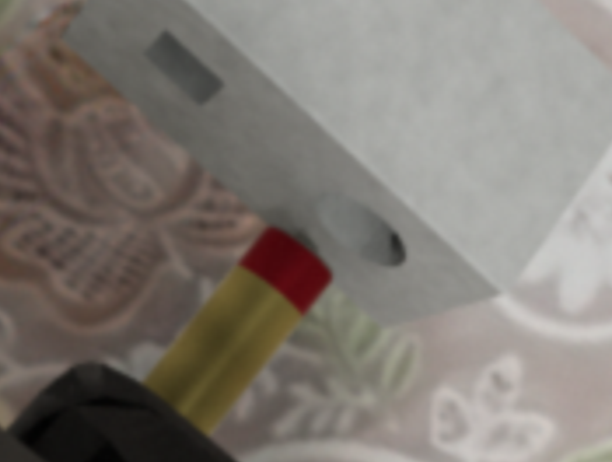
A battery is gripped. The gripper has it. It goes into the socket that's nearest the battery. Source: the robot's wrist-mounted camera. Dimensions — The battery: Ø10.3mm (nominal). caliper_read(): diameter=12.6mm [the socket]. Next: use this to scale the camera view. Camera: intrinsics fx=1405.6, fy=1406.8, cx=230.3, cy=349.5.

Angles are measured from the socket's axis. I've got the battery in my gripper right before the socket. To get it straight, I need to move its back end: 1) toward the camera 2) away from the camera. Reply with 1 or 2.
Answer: 1

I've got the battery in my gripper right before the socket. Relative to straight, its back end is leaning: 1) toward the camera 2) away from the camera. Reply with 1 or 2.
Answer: 2

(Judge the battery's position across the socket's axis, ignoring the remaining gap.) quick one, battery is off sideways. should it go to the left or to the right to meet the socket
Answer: to the right

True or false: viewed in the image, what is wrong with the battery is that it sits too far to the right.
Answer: False

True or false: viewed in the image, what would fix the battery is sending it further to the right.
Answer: True

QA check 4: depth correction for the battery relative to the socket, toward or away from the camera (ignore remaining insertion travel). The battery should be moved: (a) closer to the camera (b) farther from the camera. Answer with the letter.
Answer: a

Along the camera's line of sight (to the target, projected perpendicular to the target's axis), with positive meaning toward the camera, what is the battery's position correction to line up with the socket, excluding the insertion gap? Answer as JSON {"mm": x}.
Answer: {"mm": 4.7}
